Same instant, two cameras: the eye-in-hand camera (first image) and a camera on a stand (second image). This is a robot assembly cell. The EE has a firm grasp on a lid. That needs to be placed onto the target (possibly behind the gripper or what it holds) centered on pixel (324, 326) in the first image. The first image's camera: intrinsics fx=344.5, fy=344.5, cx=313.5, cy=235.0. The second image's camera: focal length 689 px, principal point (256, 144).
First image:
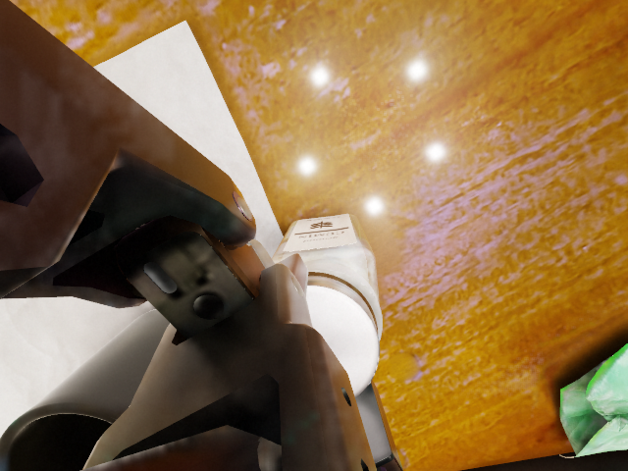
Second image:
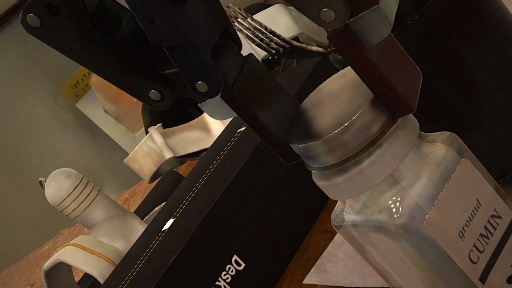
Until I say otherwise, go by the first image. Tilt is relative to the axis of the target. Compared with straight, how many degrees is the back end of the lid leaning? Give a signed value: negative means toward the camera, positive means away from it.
-5°
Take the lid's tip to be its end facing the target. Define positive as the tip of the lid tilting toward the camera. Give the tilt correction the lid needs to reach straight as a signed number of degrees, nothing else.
5
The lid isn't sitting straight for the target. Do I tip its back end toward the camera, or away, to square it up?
Away
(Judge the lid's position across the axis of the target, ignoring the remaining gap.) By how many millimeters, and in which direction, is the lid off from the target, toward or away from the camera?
2 mm away from the camera
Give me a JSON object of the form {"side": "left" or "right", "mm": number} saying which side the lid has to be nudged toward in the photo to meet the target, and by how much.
{"side": "right", "mm": 4}
